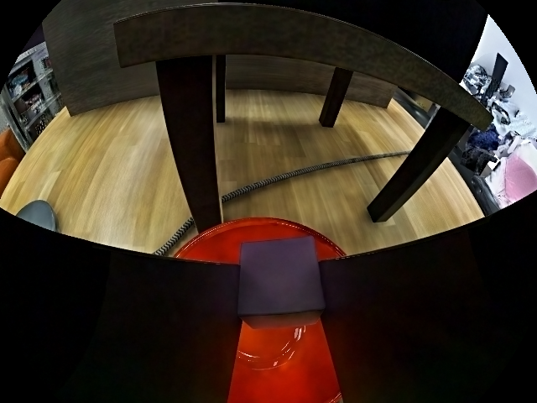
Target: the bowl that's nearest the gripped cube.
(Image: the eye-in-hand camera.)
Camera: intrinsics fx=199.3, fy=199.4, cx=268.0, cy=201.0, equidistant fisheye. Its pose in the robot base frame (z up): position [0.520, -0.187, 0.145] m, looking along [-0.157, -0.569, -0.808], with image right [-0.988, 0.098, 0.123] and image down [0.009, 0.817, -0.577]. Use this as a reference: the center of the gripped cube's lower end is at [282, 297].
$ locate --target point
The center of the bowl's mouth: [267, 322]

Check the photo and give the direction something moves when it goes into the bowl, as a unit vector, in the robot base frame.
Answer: [0.00, 0.00, -1.00]
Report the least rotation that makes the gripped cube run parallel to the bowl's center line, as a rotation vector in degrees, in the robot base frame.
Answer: [-11, -12, 0]
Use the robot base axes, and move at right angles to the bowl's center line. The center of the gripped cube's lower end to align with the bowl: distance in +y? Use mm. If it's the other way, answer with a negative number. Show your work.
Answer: Move right ≈ -4.8 mm, along [-1.00, 0.10, 0.00]
Move down in the image ≈ 10.3 mm, along [0.10, 1.00, 0.00]
y: -4.8 × 0.1 + 10.3 × 1.0 = 9.8 mm
Final answer: +9.8
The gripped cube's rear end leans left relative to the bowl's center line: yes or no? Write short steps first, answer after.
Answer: Leading end at [282, 297]
20 mm back along its center line: [279, 279]
If it were straight, that would be at [294, 289]
The difference has a component of 13.9 px left
At about 3.05 px/mm, that's 13.9 / 3.05 = 4.6 mm
Its rear end leans asin(4.6 / 20) = 13° that way, so its leading end points right
Final answer: Yes
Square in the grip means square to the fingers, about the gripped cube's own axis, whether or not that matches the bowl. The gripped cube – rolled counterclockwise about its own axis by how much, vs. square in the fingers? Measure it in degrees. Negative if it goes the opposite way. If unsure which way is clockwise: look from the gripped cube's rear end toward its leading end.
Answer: 0
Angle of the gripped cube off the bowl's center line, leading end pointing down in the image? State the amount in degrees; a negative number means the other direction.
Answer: +10
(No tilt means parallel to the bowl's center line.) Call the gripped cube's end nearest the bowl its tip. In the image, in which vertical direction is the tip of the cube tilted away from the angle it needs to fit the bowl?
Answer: Down
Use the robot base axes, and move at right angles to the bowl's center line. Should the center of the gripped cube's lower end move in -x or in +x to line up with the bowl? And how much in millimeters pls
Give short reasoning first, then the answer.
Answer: Move right ≈ -4.8 mm, along [-1.00, 0.10, 0.00]
Move down in the image ≈ 10.3 mm, along [0.10, 1.00, 0.00]
x: -4.8 × -1.0 + 10.3 × 0.1 = 5.8 mm
Final answer: +x, 5.8 mm
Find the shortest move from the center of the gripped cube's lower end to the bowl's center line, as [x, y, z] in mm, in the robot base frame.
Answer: [5.8, 9.7, 0.0]
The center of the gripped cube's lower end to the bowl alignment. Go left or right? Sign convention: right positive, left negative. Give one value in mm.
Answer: -4.8
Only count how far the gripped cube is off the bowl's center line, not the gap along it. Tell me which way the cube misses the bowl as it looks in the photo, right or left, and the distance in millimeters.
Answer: Right, 4.8 millimeters
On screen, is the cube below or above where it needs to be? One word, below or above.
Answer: above
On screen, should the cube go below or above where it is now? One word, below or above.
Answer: below
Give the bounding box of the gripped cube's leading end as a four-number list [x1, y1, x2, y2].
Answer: [251, 267, 317, 329]
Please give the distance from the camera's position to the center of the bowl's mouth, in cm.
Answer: 9.3 cm
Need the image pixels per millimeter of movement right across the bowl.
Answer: 2.3
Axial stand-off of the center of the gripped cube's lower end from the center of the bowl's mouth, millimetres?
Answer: Unclear when looking along the axis: probably 2 to 13 mm. A look from the side would settle it.
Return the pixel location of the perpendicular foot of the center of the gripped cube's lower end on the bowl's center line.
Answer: [270, 322]
